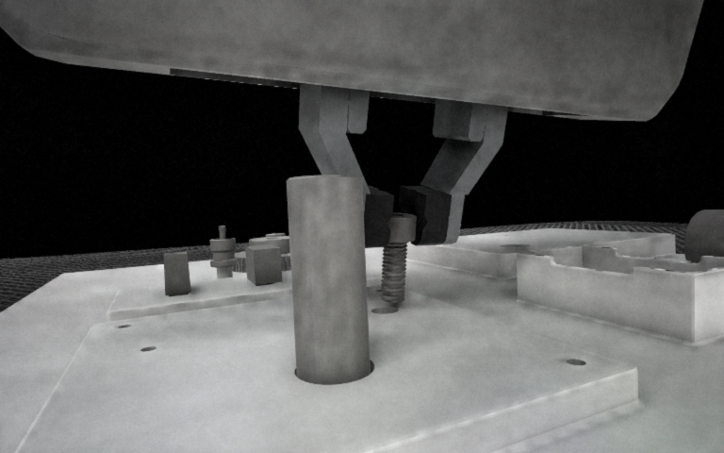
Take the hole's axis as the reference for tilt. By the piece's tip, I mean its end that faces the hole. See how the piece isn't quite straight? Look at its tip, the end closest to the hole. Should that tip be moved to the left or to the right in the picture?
Right
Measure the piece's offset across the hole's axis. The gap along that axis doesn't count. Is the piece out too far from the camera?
Yes
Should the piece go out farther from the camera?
No
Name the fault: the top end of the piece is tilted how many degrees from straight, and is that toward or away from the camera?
5 degrees toward the camera
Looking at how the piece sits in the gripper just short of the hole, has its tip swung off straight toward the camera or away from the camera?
Its tip has swung 5° away from the camera.
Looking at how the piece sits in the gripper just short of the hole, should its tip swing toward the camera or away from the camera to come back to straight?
Its tip should swing 5° toward the camera.
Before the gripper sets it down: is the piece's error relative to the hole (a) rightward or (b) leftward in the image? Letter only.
a
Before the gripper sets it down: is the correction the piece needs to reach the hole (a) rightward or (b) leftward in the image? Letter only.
b
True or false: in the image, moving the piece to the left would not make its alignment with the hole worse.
True
